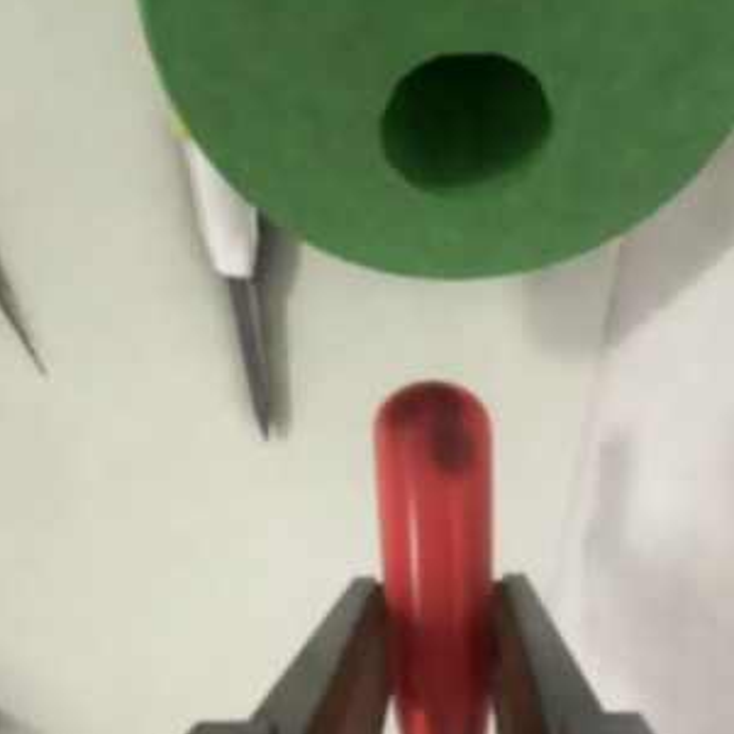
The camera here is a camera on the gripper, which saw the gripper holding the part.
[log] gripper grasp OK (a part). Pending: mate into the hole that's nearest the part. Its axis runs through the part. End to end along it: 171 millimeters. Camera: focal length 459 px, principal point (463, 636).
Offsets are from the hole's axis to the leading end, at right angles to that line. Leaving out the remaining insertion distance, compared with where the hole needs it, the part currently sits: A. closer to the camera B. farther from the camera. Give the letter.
B
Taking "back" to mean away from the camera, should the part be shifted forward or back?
forward
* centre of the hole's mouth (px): (466, 138)
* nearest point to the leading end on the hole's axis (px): (471, 372)
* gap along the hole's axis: 26.1 mm
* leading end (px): (431, 384)
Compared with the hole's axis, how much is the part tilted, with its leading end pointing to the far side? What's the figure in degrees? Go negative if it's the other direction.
0
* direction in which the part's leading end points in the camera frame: [-0.02, -0.97, -0.23]
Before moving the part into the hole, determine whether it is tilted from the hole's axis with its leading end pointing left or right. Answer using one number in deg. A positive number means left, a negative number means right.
-1
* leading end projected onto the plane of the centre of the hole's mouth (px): (422, 169)
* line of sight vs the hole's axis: 56 degrees
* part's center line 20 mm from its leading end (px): (436, 525)
